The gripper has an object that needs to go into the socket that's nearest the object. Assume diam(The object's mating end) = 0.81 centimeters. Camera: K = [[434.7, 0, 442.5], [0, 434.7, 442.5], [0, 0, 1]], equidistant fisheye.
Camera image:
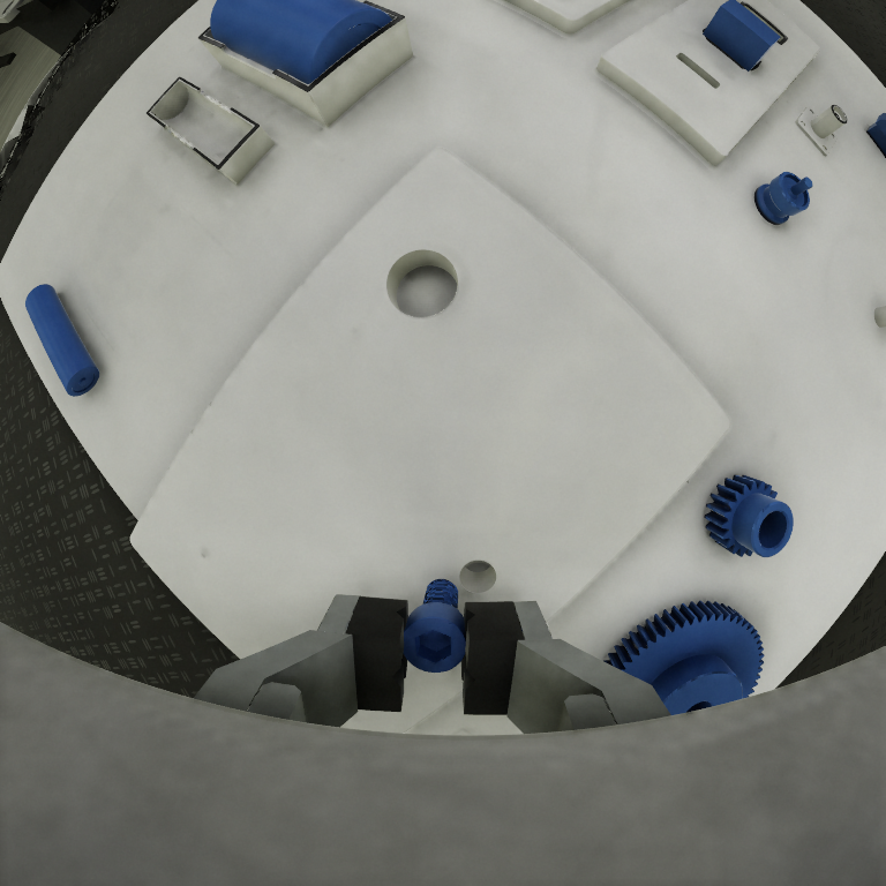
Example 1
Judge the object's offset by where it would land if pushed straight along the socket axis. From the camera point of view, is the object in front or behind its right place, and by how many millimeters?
Behind, 4.4 mm

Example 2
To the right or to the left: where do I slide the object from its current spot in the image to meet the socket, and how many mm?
To the right, 8.6 mm

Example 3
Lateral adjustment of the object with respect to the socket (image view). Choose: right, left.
Right

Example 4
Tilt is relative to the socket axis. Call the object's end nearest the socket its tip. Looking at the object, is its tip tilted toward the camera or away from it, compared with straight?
away
